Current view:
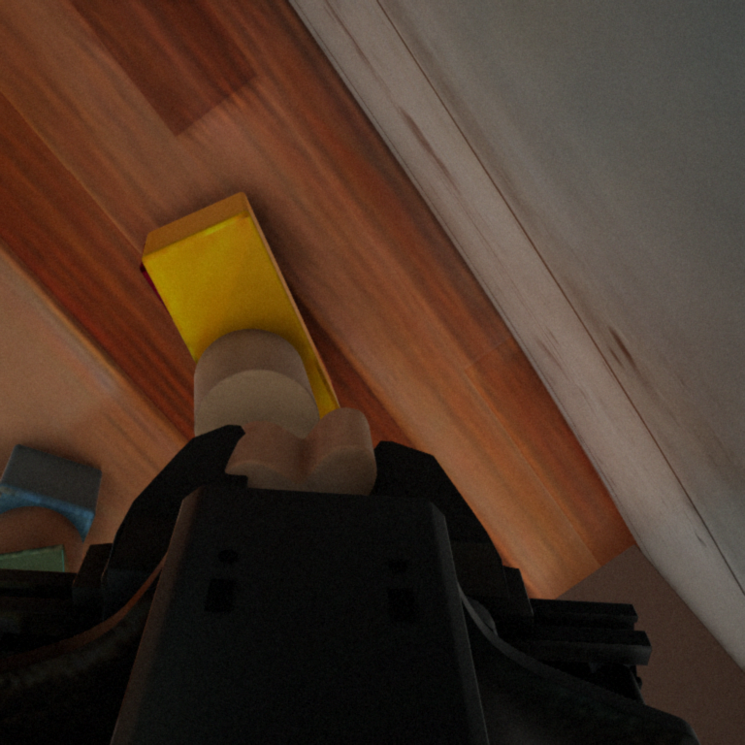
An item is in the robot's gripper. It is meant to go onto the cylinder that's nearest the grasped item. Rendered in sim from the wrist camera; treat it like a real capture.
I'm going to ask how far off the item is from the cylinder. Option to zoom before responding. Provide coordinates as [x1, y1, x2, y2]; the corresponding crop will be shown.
[120, 260, 490, 630]
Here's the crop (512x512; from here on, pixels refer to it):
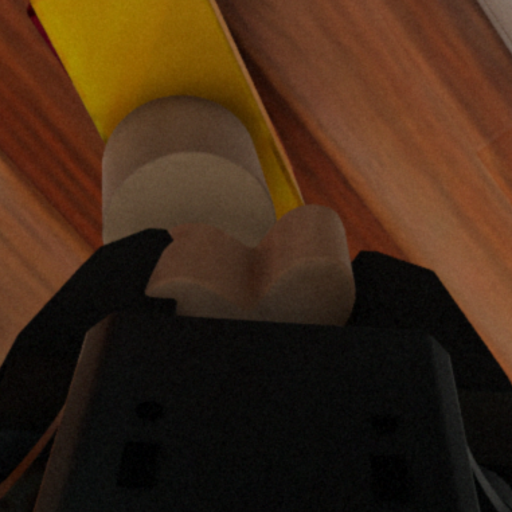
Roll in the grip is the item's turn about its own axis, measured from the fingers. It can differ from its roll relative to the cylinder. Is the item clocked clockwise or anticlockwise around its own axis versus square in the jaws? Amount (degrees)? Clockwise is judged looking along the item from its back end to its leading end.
Anticlockwise, 14.1°
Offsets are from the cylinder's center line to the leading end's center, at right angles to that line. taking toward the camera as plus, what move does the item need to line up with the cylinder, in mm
-1.3 mm
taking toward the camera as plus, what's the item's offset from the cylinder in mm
+1.3 mm
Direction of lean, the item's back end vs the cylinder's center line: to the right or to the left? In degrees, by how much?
Left, 6.1°
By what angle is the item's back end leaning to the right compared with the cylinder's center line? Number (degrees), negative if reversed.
-6.1
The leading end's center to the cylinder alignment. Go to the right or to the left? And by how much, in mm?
Left, 8.6 mm
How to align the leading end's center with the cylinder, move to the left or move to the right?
Left
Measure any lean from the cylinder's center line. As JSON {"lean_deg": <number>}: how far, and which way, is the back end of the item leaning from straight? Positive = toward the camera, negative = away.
{"lean_deg": 10.4}
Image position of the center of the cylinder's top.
(191, 232)
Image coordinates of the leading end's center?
(264, 301)
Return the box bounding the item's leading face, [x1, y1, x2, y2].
[155, 197, 368, 403]
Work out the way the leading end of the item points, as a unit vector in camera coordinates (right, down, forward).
[-0.05, -0.21, 0.98]
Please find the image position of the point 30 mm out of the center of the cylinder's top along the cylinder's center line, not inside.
(205, 321)
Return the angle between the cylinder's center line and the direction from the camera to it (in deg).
24.9°
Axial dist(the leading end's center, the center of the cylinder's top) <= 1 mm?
No
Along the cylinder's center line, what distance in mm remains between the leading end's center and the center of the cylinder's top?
30.6 mm
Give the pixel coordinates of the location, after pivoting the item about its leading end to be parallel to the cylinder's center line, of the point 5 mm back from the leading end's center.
(268, 318)
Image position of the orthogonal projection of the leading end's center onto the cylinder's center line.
(206, 323)
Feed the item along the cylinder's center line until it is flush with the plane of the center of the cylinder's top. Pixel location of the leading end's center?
(241, 214)
